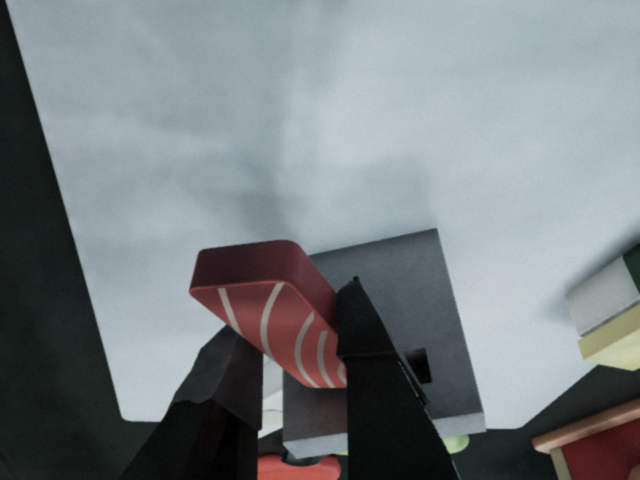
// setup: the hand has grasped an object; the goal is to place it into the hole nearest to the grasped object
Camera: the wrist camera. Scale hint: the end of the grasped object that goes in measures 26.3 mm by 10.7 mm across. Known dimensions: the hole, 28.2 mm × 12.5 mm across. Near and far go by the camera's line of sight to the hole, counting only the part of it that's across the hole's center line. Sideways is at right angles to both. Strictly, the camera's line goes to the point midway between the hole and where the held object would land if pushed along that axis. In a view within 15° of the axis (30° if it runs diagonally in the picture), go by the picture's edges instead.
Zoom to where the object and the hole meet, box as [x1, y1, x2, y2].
[140, 150, 470, 480]
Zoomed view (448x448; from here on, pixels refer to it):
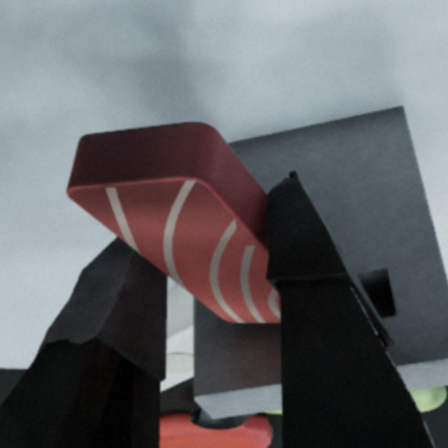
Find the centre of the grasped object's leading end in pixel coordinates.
(279, 301)
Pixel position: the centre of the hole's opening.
(334, 300)
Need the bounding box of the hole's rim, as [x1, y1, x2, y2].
[276, 268, 396, 334]
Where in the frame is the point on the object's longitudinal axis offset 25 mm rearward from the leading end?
(242, 265)
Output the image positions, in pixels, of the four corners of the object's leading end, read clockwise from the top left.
(234, 282), (330, 279), (328, 323), (230, 324)
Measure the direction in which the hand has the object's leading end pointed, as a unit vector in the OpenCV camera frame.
[0.36, 0.51, 0.78]
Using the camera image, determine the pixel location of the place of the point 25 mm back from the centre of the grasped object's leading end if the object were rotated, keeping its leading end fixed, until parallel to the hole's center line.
(252, 252)
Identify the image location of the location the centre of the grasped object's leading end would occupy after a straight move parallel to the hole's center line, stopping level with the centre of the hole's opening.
(284, 309)
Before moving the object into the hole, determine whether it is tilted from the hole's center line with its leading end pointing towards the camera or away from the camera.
away
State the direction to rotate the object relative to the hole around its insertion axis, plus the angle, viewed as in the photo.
counterclockwise, 11°
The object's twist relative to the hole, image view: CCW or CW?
CW
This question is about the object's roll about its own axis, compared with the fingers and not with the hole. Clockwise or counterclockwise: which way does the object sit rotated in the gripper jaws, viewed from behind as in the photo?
Clockwise
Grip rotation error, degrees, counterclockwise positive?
-10°
